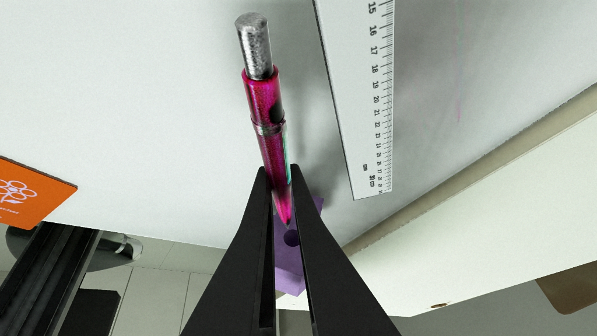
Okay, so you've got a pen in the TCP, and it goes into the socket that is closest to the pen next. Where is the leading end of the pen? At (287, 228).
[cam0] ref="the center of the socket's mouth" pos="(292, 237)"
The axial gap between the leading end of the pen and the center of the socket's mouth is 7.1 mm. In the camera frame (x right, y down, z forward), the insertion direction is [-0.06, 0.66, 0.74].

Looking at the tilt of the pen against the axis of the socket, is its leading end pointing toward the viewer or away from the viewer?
away

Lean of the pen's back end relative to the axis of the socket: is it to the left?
yes

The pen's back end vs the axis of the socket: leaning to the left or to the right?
left

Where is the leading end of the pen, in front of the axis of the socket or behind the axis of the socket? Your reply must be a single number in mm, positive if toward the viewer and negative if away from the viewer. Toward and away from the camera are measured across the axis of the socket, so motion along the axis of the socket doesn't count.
-3.4

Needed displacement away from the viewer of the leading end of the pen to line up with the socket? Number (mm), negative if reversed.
-3.4

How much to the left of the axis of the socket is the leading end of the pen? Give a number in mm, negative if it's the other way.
4.1

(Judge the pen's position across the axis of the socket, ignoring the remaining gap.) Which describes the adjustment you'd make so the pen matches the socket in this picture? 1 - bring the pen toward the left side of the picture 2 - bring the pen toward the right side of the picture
2
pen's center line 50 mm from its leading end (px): (282, 200)
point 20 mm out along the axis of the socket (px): (294, 224)
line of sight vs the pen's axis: 17°
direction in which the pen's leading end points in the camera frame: [0.02, 0.50, 0.86]
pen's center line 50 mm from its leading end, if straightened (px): (290, 185)
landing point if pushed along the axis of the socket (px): (287, 233)
